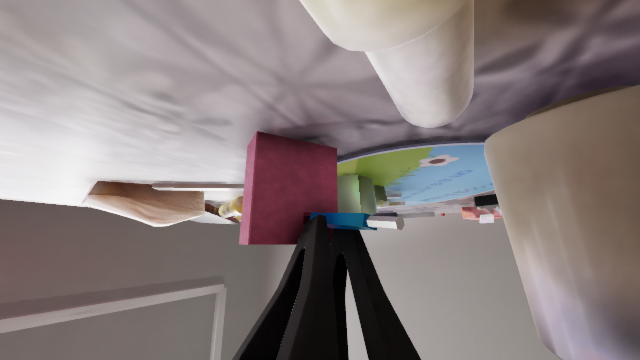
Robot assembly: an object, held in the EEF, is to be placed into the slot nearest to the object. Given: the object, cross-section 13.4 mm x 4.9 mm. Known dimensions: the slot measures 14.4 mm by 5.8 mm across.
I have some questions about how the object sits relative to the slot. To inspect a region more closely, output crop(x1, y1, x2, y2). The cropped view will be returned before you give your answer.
crop(280, 120, 410, 250)
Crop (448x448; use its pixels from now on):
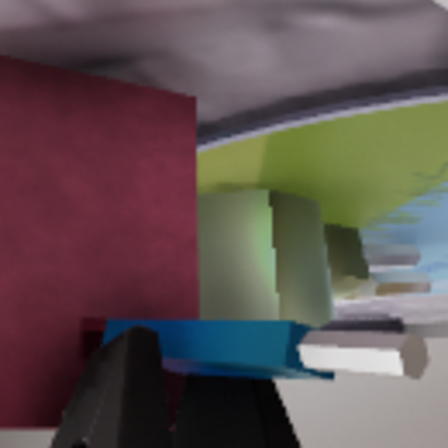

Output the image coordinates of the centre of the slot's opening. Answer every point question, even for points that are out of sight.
(125, 340)

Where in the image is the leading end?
(143, 346)

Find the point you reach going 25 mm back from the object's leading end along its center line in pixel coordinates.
(238, 350)

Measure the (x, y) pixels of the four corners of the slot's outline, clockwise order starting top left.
(81, 317), (167, 323), (167, 362), (80, 358)

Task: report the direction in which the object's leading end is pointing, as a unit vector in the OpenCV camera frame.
[-0.45, 0.13, 0.88]

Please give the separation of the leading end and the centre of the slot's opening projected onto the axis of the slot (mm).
0.8 mm

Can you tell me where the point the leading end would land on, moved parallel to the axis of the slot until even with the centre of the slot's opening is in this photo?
(140, 347)

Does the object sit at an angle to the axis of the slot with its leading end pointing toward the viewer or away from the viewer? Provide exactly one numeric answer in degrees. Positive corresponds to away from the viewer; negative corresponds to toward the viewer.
2

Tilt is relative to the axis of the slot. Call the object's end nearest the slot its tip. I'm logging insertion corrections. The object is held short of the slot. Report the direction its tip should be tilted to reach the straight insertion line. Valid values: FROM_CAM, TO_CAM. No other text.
TO_CAM

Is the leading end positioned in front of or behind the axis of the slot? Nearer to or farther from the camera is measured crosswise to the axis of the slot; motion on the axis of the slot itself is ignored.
behind

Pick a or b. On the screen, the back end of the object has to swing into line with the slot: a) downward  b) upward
b

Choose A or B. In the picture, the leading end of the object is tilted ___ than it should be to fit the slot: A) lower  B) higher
B

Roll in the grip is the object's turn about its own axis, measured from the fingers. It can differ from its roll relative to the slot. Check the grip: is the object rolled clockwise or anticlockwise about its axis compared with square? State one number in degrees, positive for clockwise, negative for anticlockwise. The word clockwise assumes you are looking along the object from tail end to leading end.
-1

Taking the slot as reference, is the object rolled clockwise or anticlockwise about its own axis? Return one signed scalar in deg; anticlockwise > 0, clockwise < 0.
-11

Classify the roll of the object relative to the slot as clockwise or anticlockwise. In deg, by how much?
clockwise, 11°
